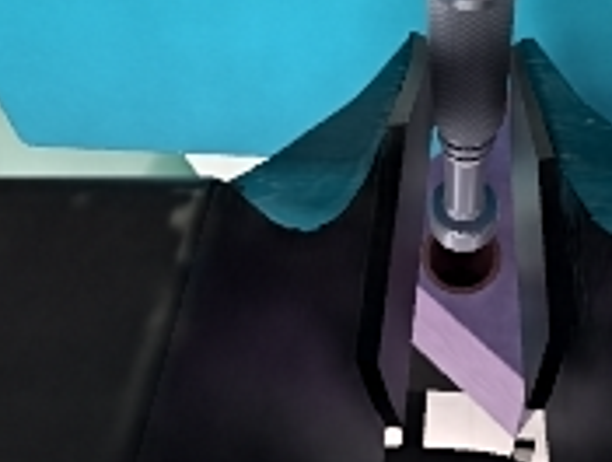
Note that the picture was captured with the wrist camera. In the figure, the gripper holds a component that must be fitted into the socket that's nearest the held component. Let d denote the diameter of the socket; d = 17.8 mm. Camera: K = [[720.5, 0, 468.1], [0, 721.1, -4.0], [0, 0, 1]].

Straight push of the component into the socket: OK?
Yes. It's lined up and straight, so push it straight in.
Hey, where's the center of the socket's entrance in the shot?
(461, 255)
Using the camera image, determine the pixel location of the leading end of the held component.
(463, 221)
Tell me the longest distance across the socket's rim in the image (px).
66 px
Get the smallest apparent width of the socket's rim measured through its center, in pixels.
61 px
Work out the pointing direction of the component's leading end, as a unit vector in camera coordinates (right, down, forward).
[-0.02, 0.73, 0.68]
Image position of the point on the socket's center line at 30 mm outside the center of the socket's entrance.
(465, 191)
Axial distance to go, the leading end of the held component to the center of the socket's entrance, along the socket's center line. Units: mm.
17.4 mm
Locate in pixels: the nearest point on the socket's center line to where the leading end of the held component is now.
(463, 220)
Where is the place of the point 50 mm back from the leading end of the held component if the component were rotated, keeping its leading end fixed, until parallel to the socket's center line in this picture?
(471, 89)
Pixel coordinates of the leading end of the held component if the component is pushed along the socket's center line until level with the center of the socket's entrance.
(461, 256)
